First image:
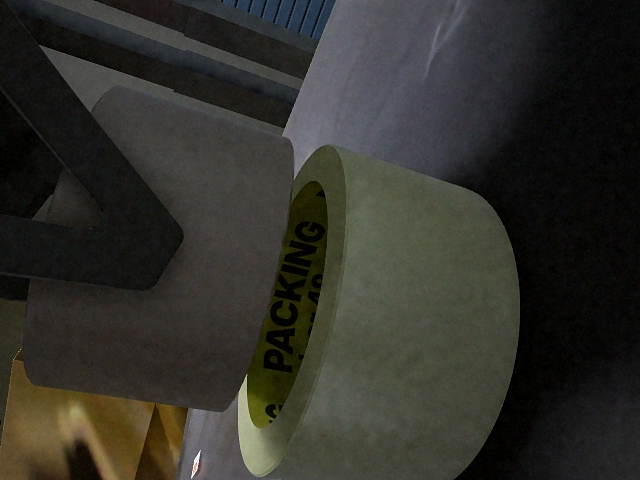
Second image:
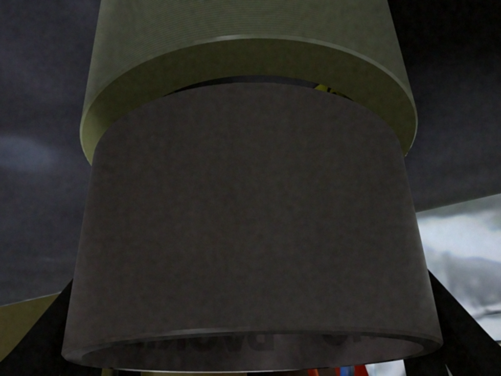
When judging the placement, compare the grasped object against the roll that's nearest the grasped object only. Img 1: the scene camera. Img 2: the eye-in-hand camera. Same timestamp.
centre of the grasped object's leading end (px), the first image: (251, 270)
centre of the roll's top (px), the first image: (280, 298)
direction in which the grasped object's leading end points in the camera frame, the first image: [0.93, 0.24, 0.27]
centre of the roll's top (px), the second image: (250, 159)
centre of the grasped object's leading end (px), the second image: (248, 179)
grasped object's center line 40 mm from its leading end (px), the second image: (252, 323)
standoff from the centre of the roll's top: 11 mm
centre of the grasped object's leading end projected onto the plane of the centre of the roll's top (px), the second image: (246, 147)
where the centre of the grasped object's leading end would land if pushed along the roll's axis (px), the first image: (284, 277)
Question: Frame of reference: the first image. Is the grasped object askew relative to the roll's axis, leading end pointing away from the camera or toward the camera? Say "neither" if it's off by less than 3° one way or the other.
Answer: neither
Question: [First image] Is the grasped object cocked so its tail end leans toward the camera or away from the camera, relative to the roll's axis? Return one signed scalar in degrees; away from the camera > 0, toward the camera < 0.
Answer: +1
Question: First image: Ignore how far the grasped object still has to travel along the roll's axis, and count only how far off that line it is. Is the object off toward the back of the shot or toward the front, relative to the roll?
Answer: Toward the back
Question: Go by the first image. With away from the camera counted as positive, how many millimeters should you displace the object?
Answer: -2 mm
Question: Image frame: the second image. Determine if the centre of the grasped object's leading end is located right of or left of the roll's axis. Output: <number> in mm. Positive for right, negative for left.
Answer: -1
